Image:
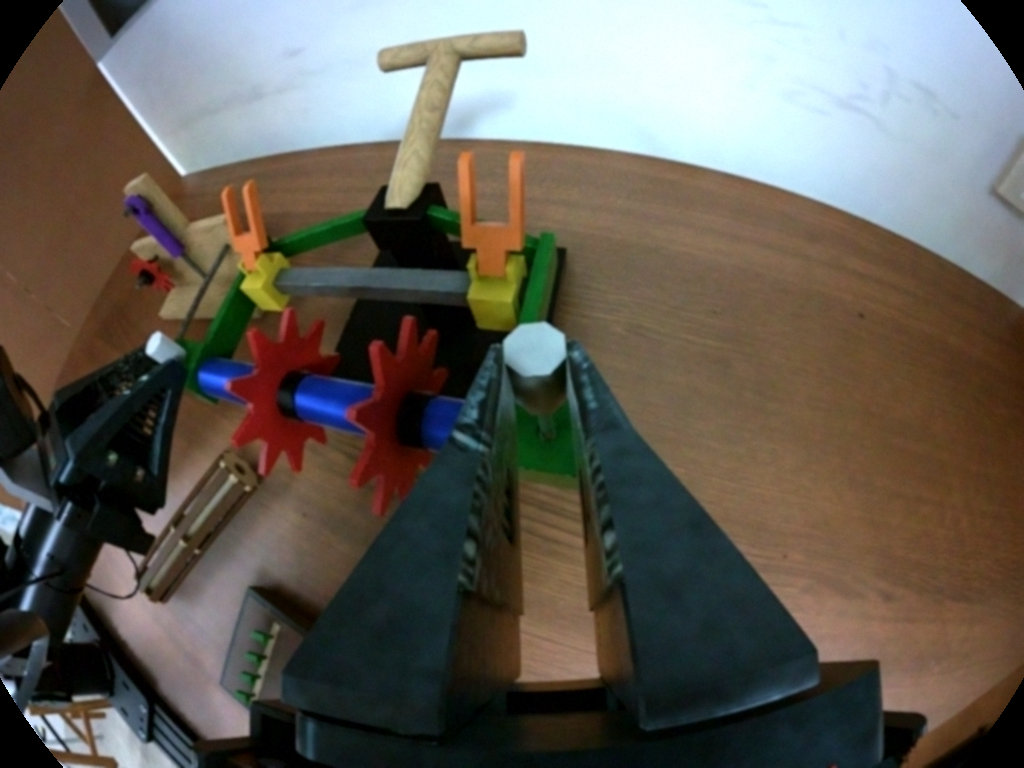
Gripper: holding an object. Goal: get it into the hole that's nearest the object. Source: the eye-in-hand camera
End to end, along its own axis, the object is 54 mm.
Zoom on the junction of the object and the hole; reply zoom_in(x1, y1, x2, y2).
zoom_in(500, 390, 600, 490)
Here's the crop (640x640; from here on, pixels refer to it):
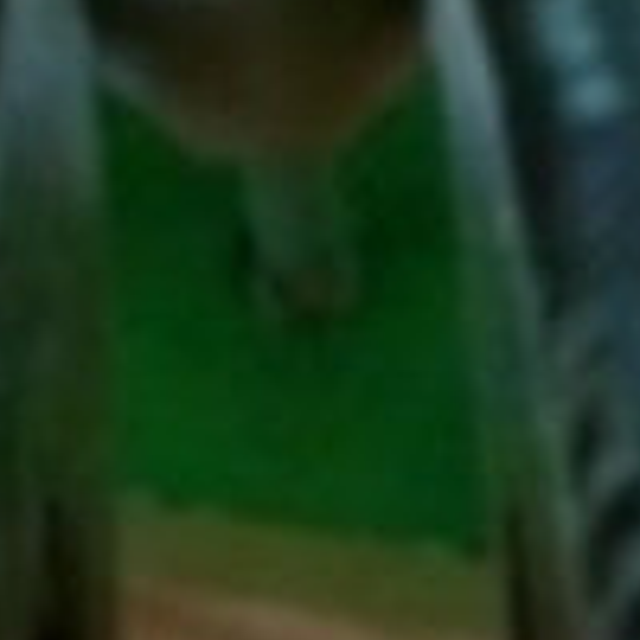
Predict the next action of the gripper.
Swing the object's back end 3.0° towards the camera, pivoting on its lower end. Then guide it straight in.
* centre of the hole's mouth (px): (304, 269)
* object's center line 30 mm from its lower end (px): (267, 26)
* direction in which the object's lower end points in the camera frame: [0.13, 0.45, 0.88]
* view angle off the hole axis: 17.4°
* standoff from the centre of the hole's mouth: 1.2 mm
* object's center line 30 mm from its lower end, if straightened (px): (267, 60)
